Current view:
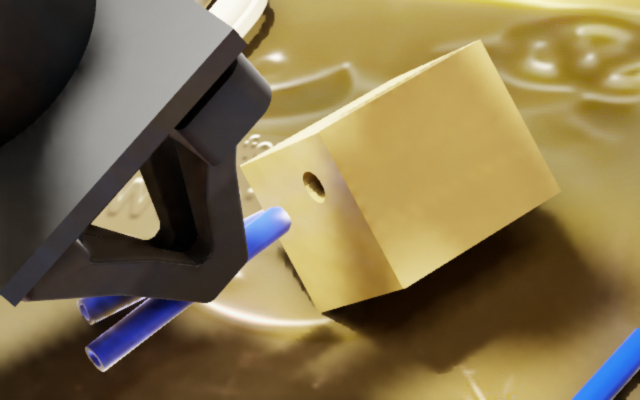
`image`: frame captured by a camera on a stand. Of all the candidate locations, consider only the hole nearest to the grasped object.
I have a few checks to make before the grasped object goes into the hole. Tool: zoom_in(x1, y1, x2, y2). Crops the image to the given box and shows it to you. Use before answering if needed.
zoom_in(210, 130, 340, 260)
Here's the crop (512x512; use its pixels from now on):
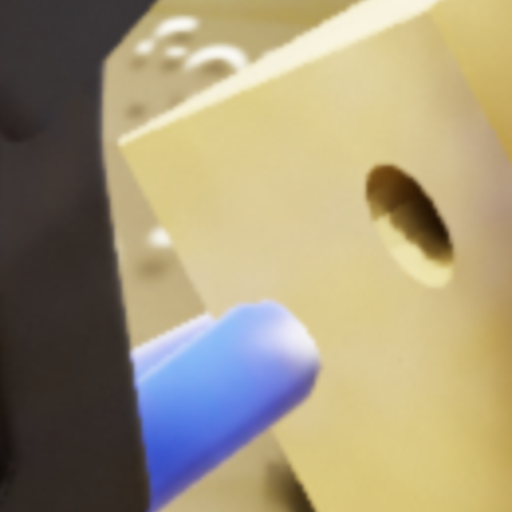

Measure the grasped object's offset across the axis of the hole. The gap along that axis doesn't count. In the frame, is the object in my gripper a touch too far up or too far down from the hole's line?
down

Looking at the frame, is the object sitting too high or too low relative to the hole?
Too low

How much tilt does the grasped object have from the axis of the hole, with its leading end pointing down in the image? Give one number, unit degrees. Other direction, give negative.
-6

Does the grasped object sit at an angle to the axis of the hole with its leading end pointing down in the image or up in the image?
up

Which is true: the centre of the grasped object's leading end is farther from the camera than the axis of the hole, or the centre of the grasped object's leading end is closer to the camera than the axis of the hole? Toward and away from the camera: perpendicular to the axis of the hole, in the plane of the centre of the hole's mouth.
farther

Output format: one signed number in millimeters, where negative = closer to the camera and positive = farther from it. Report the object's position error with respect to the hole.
1.9

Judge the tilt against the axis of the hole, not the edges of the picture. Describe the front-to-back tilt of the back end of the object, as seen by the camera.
Leaning away from the camera

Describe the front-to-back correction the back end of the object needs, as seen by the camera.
Leaning toward the camera

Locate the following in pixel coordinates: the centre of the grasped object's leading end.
(296, 334)

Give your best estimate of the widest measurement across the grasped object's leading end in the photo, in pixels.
108

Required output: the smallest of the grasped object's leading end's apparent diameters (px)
37

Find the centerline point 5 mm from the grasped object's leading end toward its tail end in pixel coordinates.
(232, 383)

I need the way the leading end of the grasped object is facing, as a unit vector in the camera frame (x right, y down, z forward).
[0.74, -0.57, 0.36]

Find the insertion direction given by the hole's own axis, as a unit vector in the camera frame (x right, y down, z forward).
[0.76, -0.45, 0.46]

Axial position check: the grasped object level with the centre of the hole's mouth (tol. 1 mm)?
no

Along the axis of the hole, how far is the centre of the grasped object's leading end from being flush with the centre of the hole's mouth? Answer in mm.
9.2 mm

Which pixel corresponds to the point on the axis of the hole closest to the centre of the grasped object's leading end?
(290, 295)

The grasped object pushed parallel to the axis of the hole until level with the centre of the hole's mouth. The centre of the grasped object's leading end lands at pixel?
(415, 264)

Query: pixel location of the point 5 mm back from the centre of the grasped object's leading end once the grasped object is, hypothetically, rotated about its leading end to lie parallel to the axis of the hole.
(230, 373)
